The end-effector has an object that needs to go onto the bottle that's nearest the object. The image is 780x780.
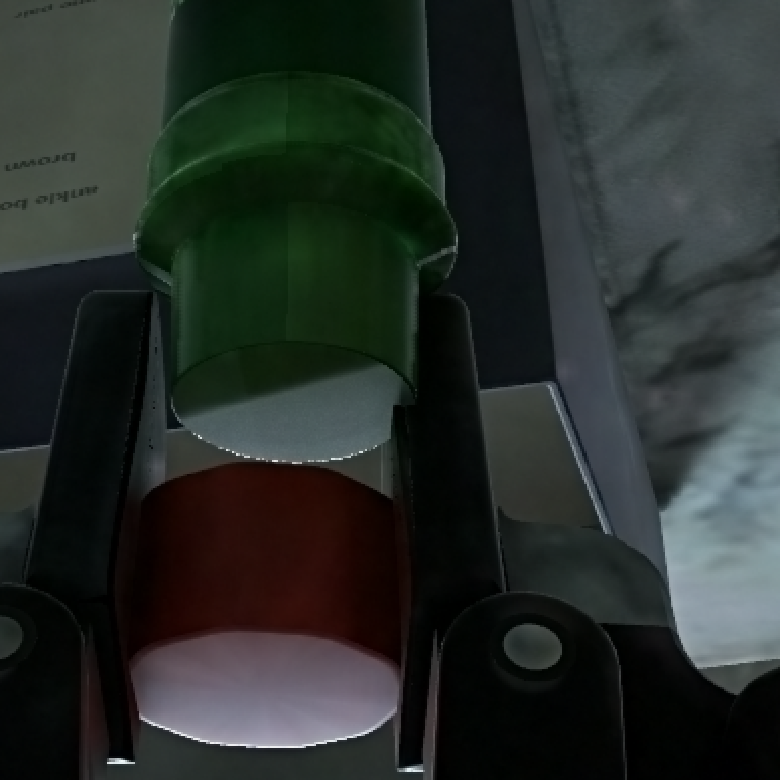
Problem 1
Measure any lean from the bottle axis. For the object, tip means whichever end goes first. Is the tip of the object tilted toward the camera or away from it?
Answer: away
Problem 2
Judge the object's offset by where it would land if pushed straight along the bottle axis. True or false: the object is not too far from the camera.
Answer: False
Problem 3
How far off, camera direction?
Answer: 10.1 mm too far from the camera.
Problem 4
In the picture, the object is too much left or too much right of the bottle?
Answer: Too much left
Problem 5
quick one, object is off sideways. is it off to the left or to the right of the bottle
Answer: to the left
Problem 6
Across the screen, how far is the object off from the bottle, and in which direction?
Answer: 1.9 mm to the left
